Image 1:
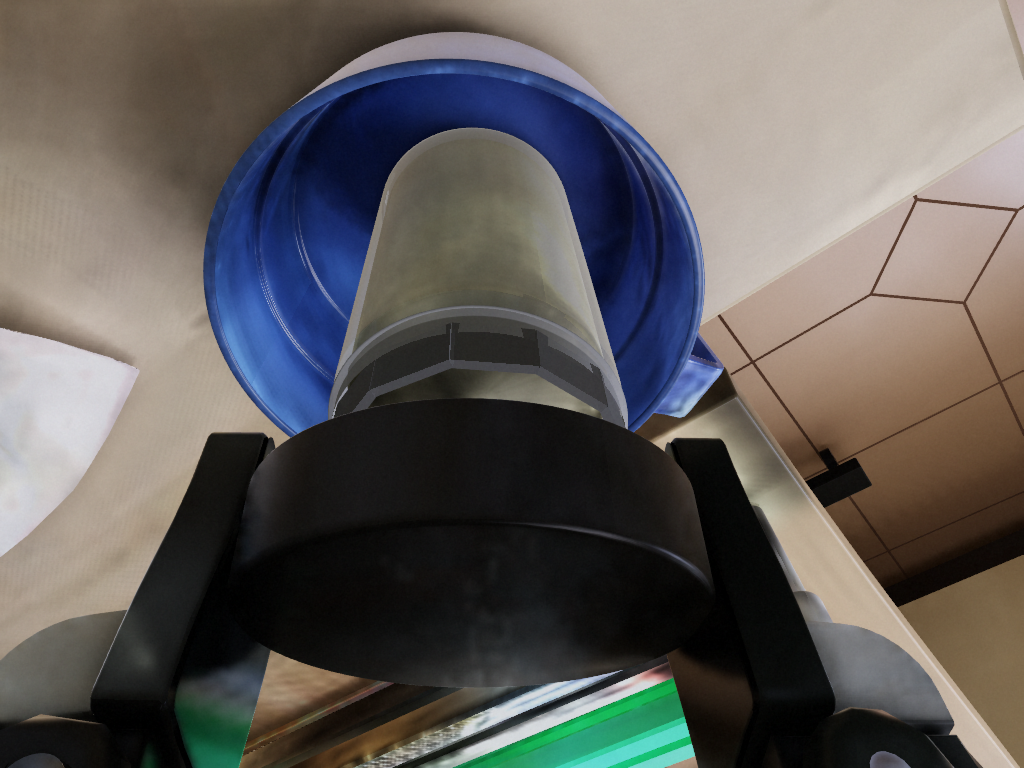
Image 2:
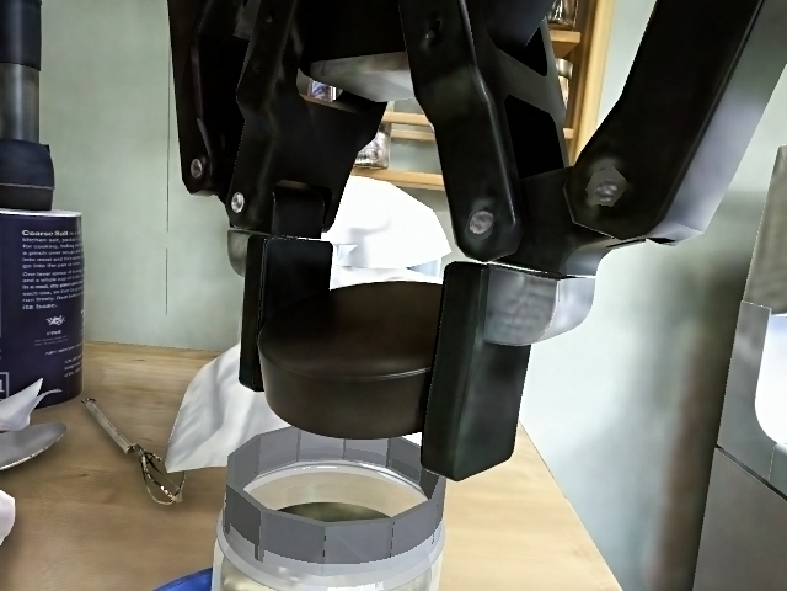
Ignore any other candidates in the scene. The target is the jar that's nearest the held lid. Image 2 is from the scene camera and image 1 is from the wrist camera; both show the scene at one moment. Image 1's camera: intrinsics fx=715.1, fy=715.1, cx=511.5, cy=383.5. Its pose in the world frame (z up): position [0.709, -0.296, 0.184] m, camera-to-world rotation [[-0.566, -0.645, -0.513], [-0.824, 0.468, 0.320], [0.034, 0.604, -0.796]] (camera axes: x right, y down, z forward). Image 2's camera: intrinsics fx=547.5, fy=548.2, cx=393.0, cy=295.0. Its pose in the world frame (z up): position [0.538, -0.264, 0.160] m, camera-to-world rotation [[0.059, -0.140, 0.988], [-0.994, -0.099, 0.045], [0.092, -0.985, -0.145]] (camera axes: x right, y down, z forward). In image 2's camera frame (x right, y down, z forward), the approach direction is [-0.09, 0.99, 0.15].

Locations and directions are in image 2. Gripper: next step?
Swing the held lid's rear end 10 degrees right and 11 degrees farther from the camera, pivoting on its leading end. Shift the held lid 7.4 mm left and 9.3 mm closer to the camera. Then push it straight on.
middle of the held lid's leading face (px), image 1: (475, 519)
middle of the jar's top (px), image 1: (479, 483)
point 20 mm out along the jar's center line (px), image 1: (479, 594)
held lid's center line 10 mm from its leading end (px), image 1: (475, 600)
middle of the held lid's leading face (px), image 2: (380, 372)
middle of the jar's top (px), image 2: (338, 464)
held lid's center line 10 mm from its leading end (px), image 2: (376, 332)
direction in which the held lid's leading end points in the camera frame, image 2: [0.07, 0.94, 0.34]
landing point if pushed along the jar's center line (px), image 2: (373, 448)
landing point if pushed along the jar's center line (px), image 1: (476, 423)
